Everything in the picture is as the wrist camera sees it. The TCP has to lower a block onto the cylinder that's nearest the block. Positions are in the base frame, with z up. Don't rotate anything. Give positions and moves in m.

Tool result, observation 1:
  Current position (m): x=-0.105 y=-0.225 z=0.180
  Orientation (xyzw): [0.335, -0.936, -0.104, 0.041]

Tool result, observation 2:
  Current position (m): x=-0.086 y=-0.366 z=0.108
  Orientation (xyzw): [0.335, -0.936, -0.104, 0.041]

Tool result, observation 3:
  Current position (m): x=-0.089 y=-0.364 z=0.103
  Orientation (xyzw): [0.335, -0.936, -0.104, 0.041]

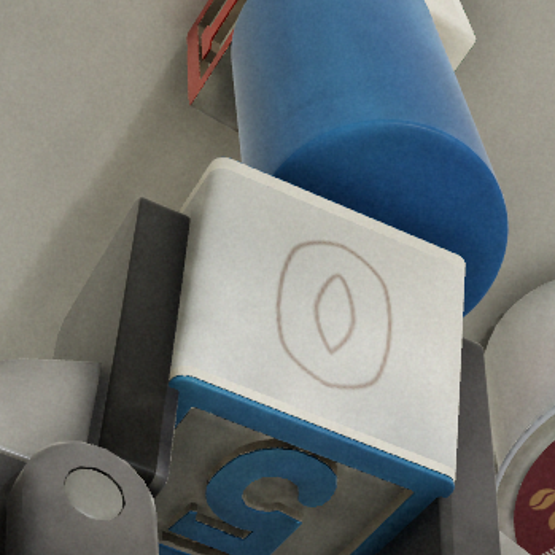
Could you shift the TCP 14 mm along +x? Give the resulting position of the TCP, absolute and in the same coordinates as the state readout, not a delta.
x=-0.075 y=-0.364 z=0.103

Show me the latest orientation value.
[0.335, -0.936, -0.104, 0.041]

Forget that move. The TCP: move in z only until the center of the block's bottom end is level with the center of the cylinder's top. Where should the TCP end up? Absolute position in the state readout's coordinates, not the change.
x=-0.089 y=-0.364 z=0.094

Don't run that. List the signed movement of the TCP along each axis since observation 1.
x=0.016 y=-0.139 z=-0.077
